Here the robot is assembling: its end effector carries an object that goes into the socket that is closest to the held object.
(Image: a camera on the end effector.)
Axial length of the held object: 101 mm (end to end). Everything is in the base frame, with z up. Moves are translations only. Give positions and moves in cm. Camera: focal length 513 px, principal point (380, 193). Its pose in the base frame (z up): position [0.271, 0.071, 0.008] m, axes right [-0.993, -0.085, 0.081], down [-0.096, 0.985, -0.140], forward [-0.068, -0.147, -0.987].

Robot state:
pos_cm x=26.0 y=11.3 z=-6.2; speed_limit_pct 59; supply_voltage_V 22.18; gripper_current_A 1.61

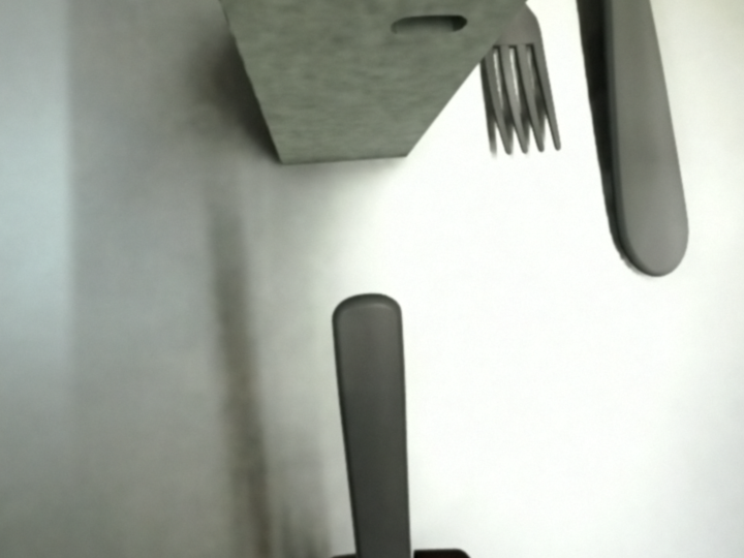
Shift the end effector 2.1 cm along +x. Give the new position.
x=28.1 y=11.3 z=-6.2
